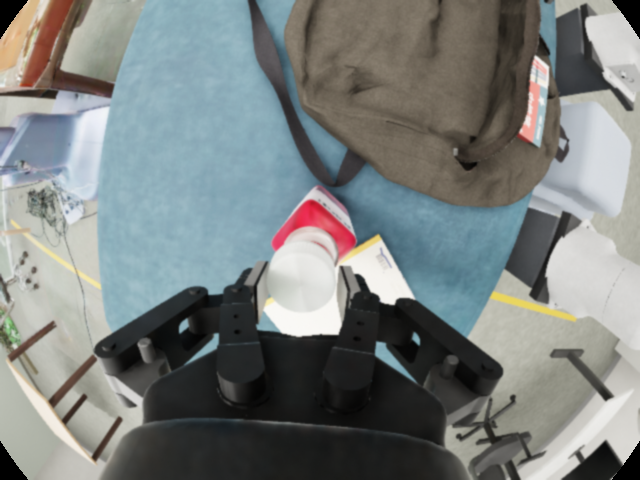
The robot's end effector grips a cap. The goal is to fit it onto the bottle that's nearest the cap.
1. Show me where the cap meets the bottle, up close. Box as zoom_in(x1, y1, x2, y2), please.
zoom_in(230, 220, 350, 340)
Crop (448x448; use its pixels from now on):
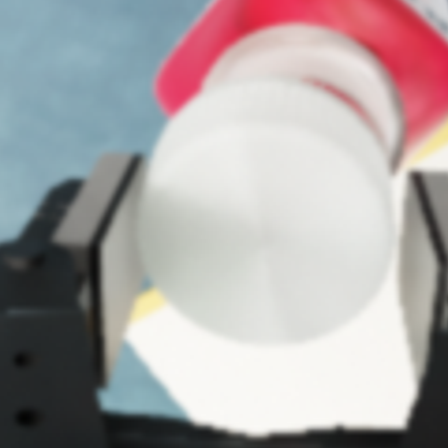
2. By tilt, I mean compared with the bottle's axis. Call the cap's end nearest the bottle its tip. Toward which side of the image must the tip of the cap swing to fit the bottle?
Right
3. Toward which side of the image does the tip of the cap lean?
Left
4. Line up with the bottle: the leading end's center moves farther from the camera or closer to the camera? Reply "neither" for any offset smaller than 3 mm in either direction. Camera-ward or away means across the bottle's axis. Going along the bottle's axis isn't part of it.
neither
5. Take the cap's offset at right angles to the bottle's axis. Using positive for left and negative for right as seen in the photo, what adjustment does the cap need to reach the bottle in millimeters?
-3 mm
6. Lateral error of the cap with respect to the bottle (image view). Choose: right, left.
Left
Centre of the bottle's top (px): (291, 167)
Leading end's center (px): (271, 187)
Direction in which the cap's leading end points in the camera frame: [-0.02, -0.36, 0.93]
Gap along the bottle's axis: 5 mm
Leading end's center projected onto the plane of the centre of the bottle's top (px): (273, 176)
